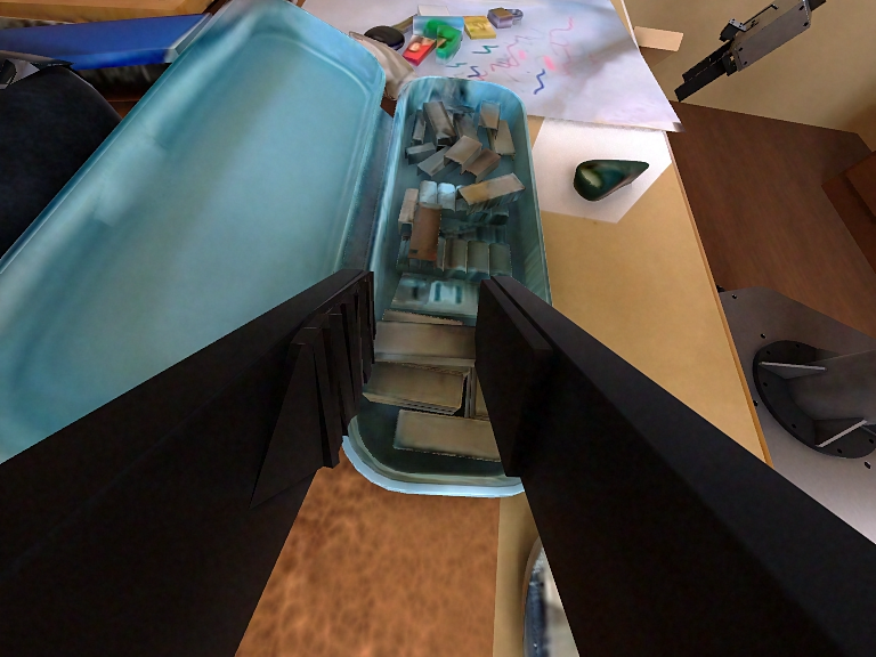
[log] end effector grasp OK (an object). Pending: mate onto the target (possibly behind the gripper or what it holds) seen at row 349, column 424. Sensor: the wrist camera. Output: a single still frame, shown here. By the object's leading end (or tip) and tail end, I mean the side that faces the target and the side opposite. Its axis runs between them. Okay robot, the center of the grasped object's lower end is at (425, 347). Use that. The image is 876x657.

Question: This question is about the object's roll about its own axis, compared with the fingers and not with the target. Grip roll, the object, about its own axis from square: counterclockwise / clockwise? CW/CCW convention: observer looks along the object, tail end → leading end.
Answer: clockwise
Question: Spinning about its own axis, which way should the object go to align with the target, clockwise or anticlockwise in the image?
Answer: It should go clockwise.
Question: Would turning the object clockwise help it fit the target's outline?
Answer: Yes.
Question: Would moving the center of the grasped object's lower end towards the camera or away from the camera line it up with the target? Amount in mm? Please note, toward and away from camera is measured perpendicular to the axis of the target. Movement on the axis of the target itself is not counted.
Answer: 0.4 mm towards
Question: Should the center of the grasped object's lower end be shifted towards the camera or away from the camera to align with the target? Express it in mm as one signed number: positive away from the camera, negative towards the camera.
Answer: -0.4
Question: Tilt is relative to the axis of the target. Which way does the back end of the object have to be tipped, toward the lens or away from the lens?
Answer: Toward the lens
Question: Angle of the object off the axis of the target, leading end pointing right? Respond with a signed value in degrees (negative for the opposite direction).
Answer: +1
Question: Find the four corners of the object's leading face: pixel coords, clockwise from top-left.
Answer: (379, 328), (473, 334), (474, 366), (374, 360)
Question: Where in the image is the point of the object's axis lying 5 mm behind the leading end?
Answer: (425, 340)
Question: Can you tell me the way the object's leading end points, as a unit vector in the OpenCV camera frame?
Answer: [-0.06, 0.48, 0.87]
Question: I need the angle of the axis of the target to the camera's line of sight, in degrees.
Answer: 19
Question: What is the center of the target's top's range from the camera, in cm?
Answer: 9.2 cm
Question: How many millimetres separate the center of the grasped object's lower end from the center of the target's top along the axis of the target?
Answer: 1.3 mm
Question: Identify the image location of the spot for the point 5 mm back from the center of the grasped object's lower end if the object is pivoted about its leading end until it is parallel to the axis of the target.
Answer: (426, 342)
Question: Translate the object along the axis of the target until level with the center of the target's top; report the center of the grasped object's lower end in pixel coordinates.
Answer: (425, 348)
